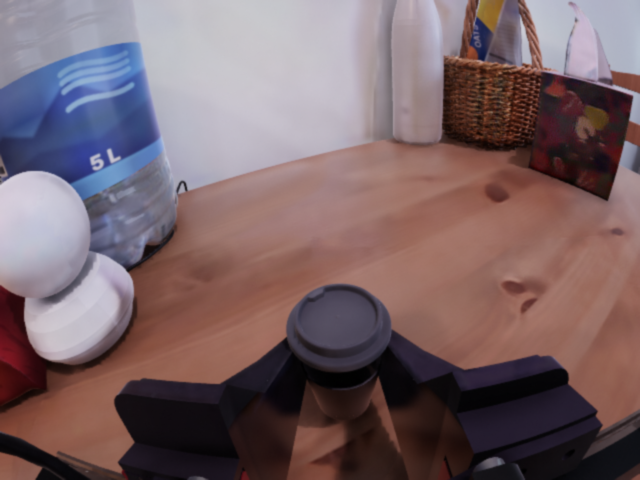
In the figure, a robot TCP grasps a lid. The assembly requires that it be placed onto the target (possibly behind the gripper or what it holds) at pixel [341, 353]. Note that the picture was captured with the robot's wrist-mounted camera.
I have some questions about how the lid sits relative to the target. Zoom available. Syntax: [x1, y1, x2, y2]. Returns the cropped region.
[250, 270, 410, 430]
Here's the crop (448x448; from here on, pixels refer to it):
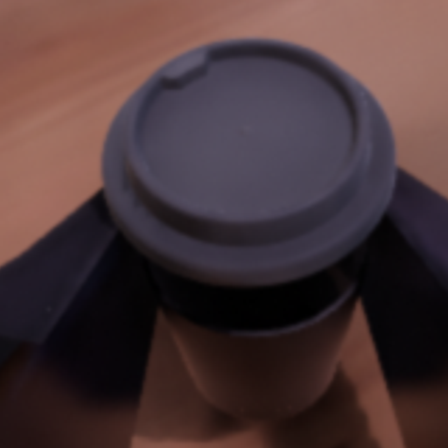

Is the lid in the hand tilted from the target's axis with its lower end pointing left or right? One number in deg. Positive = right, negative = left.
0

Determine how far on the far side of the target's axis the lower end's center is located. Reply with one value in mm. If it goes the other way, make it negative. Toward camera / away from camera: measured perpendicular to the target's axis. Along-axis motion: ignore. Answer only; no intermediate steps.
+3.1

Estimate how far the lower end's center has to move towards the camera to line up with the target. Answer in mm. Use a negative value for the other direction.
+3.1

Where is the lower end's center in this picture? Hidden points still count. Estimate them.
[248, 162]

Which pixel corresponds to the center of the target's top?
[256, 234]

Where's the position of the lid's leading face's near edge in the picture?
[257, 287]

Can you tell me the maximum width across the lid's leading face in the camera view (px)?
293 px

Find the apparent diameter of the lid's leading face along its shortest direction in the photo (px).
226 px

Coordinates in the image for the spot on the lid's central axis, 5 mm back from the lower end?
[246, 137]

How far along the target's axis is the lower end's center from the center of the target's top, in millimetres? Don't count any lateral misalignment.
11.6 mm

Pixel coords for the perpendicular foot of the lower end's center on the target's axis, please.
[252, 181]
